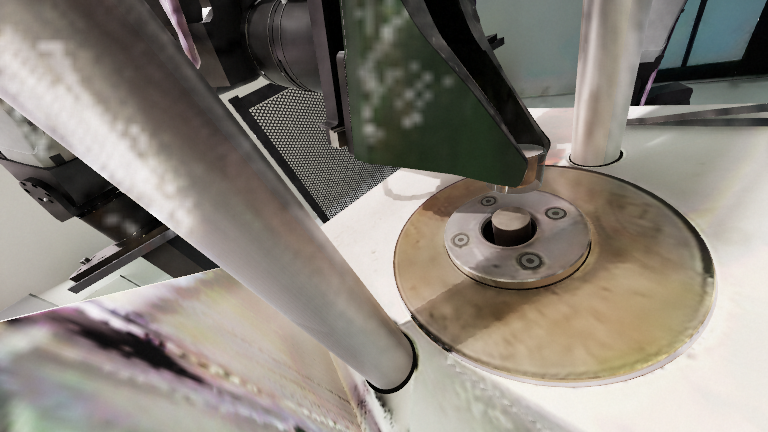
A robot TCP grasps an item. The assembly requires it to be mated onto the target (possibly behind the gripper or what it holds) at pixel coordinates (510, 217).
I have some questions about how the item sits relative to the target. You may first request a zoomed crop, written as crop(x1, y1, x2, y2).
crop(460, 150, 560, 250)
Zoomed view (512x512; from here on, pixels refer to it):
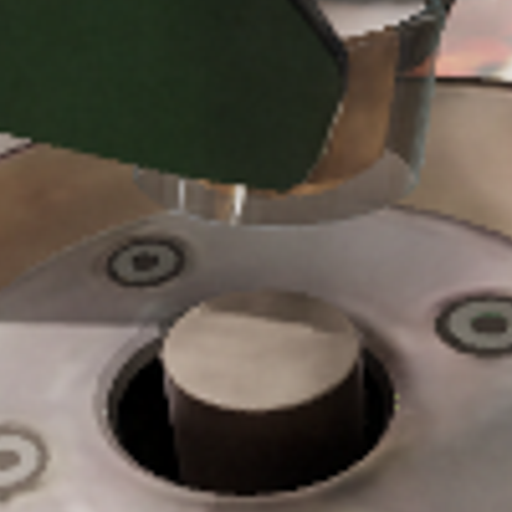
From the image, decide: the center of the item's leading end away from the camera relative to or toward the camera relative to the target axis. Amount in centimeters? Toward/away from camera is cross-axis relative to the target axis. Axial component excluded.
0.64 cm away
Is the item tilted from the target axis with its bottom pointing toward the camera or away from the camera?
toward
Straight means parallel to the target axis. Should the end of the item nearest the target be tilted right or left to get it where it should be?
right
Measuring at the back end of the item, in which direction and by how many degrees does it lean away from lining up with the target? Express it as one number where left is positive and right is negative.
-8°
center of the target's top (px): (257,344)
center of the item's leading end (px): (270,175)
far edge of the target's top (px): (252,285)
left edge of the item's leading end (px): (133,178)
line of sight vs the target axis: 47 deg
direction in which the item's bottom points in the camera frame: [0.19, 0.86, 0.48]
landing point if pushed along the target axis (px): (281,301)
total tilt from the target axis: 14 deg
